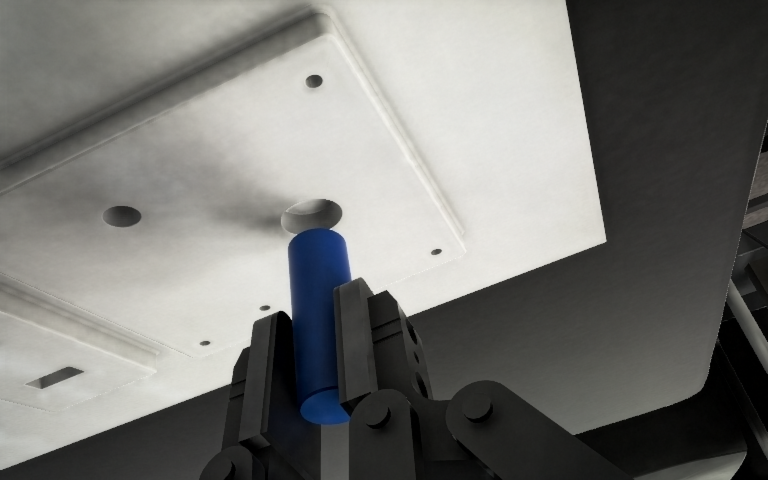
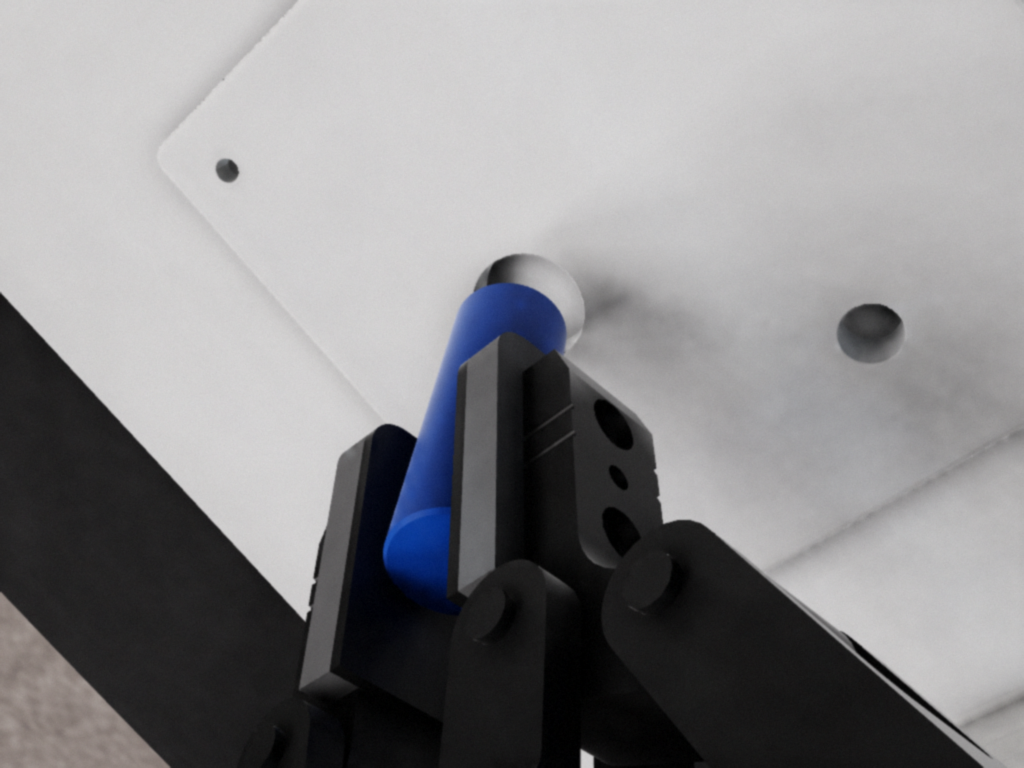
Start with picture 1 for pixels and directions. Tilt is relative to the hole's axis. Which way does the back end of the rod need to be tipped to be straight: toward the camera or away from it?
The back end needs to be tipped away from the camera.

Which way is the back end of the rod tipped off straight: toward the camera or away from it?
The back end is tipped toward the camera.

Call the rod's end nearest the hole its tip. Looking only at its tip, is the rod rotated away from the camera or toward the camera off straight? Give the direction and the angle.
Away from the camera, 12°

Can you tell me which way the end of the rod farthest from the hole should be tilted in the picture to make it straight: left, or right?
Right

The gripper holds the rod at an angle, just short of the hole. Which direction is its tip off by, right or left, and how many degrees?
Right, 4 degrees
